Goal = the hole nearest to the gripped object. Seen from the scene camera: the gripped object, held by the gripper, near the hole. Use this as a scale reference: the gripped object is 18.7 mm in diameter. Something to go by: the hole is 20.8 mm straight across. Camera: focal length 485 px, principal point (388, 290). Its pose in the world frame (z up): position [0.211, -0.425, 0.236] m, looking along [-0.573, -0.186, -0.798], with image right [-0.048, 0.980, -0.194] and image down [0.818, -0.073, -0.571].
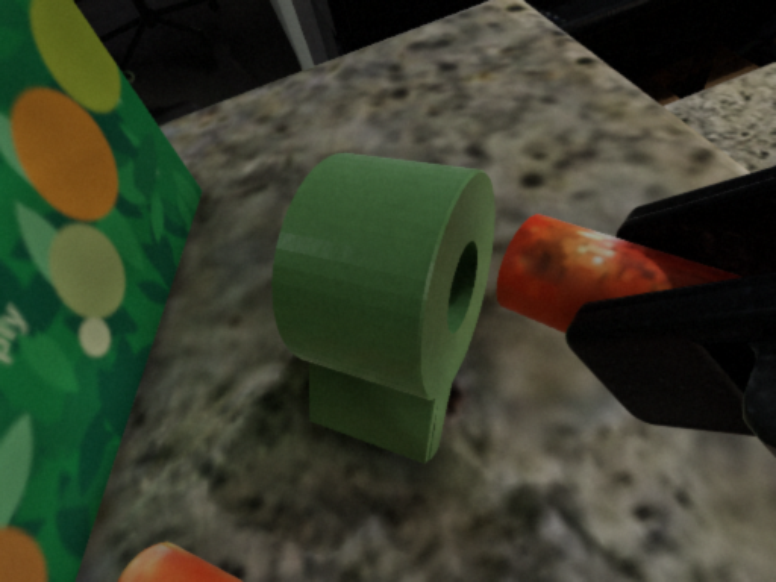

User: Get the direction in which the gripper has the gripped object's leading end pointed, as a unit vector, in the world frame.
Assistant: [-0.58, -0.81, -0.10]
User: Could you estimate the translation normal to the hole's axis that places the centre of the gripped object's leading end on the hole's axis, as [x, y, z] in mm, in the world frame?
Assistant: [0.0, 0.0, -13.1]
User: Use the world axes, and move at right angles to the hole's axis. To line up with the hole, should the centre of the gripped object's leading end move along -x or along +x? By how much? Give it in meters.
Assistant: 0.0000 m
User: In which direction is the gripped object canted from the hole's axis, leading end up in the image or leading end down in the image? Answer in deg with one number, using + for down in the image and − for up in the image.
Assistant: -9.5
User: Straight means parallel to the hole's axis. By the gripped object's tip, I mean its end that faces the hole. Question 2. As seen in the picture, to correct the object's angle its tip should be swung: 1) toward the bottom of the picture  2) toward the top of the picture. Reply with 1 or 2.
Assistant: 1
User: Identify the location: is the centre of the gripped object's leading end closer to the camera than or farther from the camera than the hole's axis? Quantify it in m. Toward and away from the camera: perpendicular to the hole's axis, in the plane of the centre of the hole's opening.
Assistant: Closer, 0.0107 m
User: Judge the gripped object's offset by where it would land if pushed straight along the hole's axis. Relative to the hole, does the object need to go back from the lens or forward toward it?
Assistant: Back from the lens, 10.7 mm.
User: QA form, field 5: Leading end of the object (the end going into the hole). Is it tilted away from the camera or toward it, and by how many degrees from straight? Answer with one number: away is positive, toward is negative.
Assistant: 13.9°
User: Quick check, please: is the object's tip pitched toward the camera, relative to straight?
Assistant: No
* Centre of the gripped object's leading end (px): (523, 262)
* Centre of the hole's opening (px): (463, 287)
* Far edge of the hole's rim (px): (473, 288)
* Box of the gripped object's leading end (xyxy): [496, 214, 547, 307]
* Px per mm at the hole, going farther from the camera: 1.1
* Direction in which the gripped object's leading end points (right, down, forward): [-0.74, -0.36, 0.56]
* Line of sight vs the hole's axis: 76.7 degrees
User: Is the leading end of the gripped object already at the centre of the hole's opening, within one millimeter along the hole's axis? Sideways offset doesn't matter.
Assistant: No
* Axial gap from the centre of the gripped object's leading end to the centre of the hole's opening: 0.0127 m
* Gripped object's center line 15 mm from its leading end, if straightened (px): (607, 278)
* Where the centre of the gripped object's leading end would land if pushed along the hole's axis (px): (458, 249)
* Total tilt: 16.7 degrees
